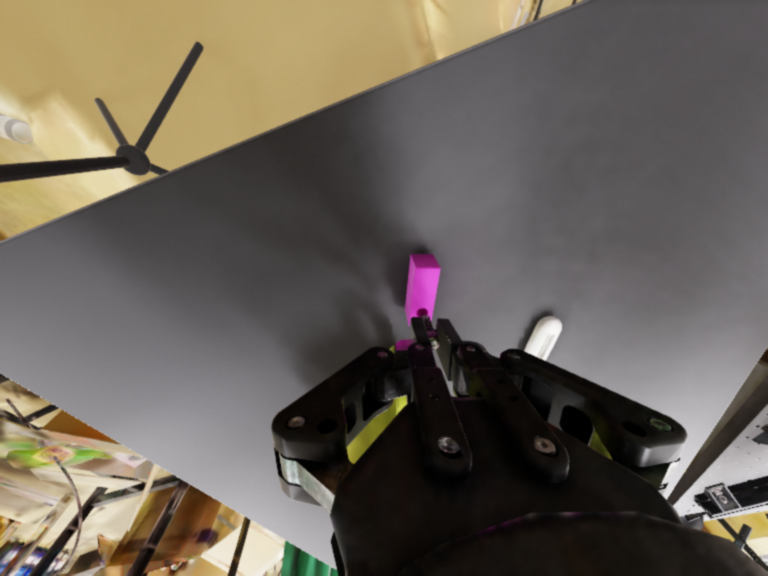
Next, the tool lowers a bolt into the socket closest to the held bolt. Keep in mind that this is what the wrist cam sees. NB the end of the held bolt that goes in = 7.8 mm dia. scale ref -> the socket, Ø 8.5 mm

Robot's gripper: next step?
It's lined up and straight, so push it straight in.

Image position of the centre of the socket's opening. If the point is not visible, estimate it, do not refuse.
[422, 312]

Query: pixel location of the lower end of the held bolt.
[424, 319]

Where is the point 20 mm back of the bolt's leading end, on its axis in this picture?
[429, 339]

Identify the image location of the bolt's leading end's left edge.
[418, 320]

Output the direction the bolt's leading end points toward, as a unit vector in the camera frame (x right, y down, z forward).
[-0.04, -0.53, 0.85]

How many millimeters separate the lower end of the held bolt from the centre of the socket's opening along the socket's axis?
7.3 mm

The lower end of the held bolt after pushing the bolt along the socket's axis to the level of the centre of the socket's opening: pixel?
[422, 313]
